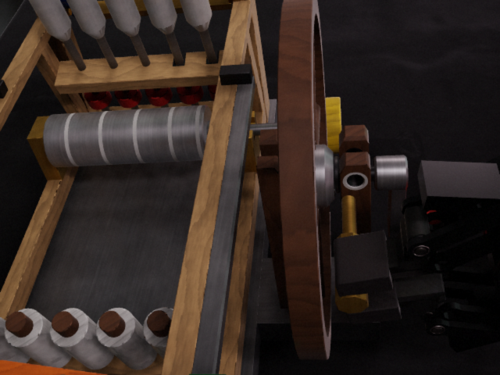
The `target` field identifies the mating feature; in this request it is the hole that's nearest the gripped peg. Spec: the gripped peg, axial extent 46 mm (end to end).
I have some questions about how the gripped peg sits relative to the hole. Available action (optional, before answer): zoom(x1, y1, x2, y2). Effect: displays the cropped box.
zoom(290, 140, 400, 250)
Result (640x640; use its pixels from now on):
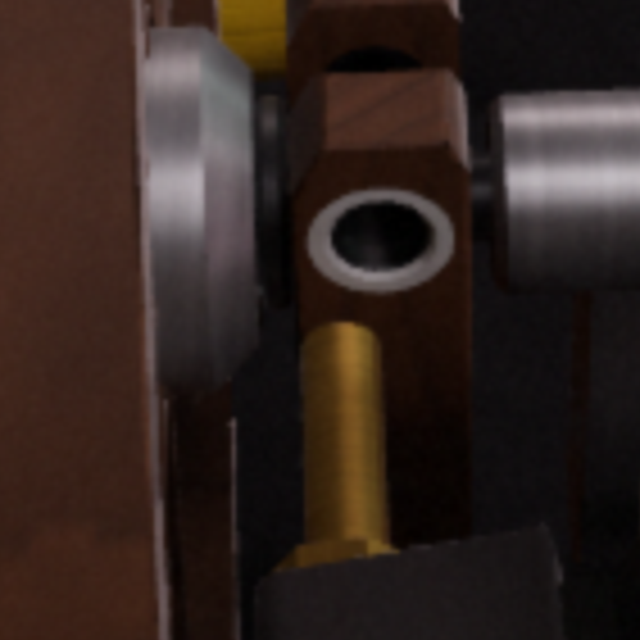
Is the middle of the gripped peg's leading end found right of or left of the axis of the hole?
Left
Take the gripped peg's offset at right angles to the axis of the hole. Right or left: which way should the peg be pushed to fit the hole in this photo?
It should be pushed to the right.
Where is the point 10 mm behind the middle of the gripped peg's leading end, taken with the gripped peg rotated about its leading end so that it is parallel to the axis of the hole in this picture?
(343, 458)
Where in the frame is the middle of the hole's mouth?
(380, 240)
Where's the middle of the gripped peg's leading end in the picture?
(340, 338)
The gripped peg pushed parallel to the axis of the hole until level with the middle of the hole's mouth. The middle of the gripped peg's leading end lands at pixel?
(339, 320)
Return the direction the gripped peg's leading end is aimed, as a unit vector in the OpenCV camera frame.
[0.08, -0.74, 0.67]
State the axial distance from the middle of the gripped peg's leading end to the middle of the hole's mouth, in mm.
1.6
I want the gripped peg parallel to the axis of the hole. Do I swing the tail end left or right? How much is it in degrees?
0°
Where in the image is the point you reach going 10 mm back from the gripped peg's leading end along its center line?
(344, 460)
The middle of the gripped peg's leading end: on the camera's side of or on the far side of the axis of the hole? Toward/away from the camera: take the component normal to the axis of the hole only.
Far side
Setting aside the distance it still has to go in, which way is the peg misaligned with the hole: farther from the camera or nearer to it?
Farther
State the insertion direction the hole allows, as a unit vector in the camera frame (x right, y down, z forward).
[0.08, -0.73, 0.68]
